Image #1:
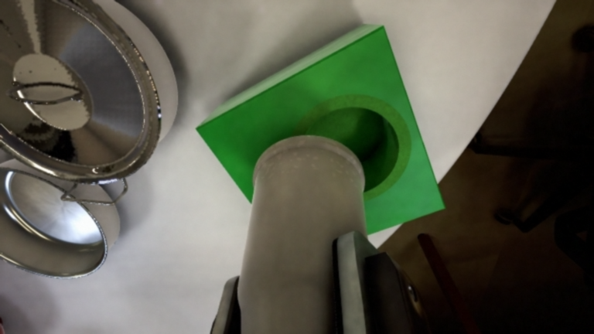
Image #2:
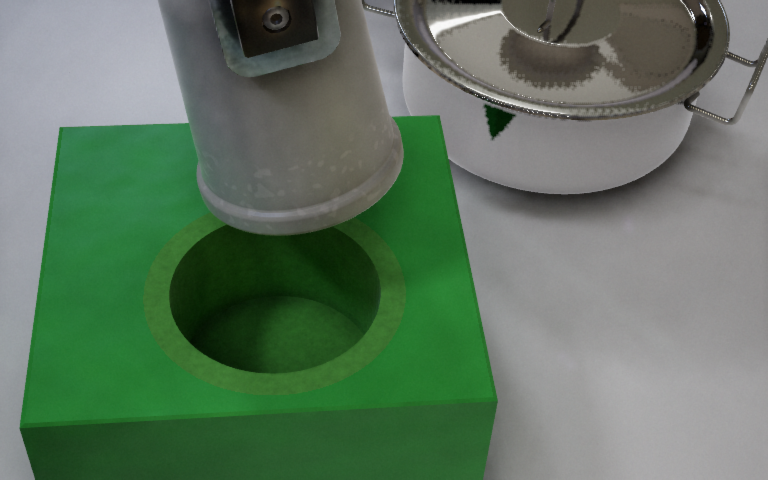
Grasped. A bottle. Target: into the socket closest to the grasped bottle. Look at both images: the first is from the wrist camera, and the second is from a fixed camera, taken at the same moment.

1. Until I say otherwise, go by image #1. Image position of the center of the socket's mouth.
(348, 155)
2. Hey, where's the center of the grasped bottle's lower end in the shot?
(308, 178)
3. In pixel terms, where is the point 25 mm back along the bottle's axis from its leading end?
(306, 227)
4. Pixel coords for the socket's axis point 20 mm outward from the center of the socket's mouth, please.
(354, 176)
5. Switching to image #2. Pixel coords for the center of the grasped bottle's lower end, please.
(302, 170)
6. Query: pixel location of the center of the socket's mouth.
(275, 289)
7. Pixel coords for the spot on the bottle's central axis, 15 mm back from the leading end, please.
(288, 115)
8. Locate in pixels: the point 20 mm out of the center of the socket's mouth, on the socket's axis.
(273, 226)
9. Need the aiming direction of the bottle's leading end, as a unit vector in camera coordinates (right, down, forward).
[0.15, 0.75, 0.64]
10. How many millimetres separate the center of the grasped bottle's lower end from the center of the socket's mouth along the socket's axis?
19.0 mm
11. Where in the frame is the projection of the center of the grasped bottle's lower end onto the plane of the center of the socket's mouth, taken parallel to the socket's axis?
(302, 230)
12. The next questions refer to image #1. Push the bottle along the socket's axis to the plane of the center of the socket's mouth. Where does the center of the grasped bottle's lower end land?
(308, 158)
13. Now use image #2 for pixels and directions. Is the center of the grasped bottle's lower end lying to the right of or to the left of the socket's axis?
Right
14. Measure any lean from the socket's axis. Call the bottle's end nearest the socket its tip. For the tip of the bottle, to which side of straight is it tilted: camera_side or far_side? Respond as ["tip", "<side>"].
["tip", "camera_side"]
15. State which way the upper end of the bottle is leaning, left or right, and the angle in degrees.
Left, 11 degrees
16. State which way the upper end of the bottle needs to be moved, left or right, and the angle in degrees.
Right, 11 degrees
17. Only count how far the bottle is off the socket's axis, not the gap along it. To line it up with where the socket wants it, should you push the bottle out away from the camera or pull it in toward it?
Pull in
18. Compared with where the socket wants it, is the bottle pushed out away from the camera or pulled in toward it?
Pushed out
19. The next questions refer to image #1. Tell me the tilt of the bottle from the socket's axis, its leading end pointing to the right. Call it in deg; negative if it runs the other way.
+3
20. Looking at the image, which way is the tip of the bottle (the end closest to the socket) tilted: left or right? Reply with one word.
right
